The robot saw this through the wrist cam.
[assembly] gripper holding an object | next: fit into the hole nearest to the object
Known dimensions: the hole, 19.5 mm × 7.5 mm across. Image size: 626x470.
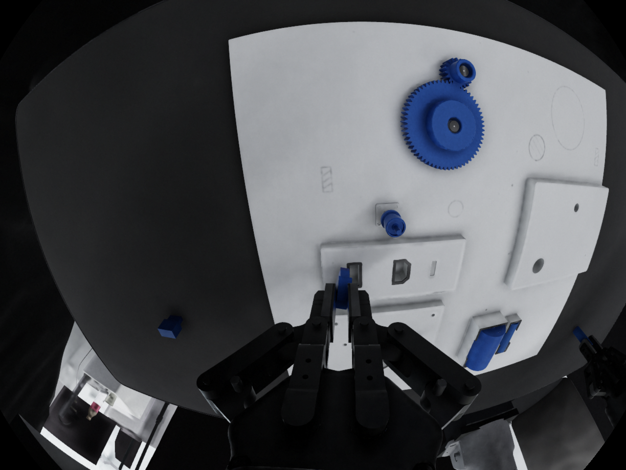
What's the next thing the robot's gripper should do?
Tilt the object's tail end 4° right and 14° to the near side, pivoting on its leading end. Roll it 14° counterclockwise, as seen from its tail end. Shift the object 9.3 mm right and 4.3 mm to the far side. Then guide it straight in.
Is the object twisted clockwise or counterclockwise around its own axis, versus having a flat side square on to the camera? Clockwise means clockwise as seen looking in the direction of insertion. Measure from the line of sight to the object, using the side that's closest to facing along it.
clockwise
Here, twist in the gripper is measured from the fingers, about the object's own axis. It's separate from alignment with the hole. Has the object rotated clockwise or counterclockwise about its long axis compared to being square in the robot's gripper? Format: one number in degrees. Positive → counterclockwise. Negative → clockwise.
-13
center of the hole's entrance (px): (354, 275)
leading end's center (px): (342, 276)
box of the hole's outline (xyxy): [349, 264, 359, 286]
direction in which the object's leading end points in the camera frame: [0.09, -0.63, 0.77]
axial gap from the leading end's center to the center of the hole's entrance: 5.0 mm
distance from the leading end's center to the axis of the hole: 10.2 mm
